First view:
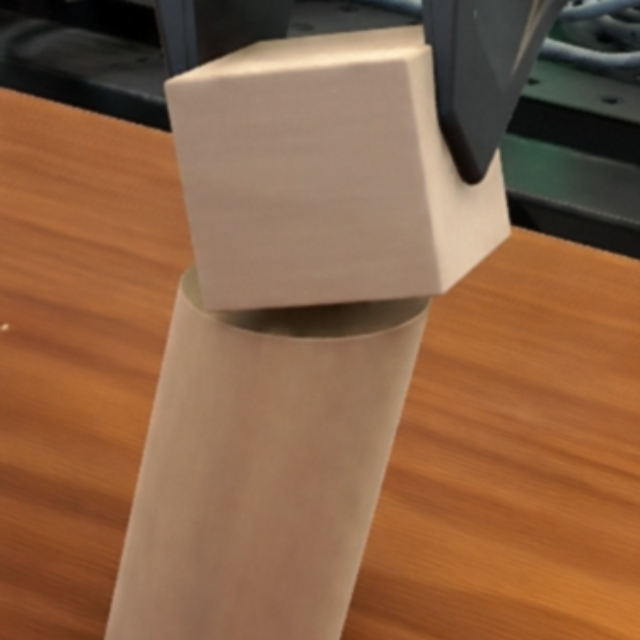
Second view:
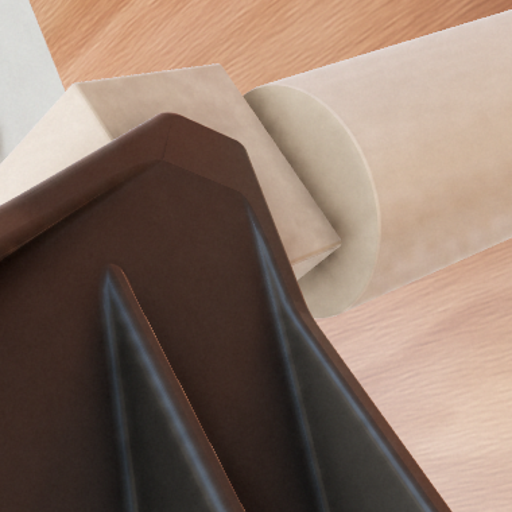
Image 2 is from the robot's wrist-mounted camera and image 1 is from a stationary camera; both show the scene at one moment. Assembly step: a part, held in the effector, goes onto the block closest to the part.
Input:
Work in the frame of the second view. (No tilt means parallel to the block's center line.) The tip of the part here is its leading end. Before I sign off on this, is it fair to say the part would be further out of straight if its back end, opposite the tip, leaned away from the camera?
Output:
No

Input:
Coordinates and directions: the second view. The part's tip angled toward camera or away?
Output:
away

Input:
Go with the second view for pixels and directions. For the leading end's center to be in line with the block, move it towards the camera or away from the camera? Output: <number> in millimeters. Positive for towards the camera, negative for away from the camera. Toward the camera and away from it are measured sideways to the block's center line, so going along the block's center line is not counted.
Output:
10.1

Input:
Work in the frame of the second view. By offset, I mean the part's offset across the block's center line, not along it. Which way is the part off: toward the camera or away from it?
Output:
Away from the camera, 10.1 mm.
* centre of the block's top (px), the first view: (306, 284)
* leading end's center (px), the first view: (363, 274)
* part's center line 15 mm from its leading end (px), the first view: (344, 155)
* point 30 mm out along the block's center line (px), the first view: (318, 58)
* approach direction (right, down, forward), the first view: [-0.10, 0.93, 0.36]
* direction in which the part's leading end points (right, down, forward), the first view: [0.13, 0.97, 0.21]
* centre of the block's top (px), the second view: (288, 203)
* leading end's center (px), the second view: (210, 215)
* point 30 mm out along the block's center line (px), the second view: (98, 266)
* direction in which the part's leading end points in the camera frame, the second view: [0.53, -0.17, 0.83]
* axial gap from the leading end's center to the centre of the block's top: 5.1 mm
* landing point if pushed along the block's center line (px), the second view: (239, 205)
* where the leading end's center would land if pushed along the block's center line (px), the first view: (361, 312)

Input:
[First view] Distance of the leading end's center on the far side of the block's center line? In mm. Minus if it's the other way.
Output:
-7.6

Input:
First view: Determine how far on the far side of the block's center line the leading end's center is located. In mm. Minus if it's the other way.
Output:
-7.6
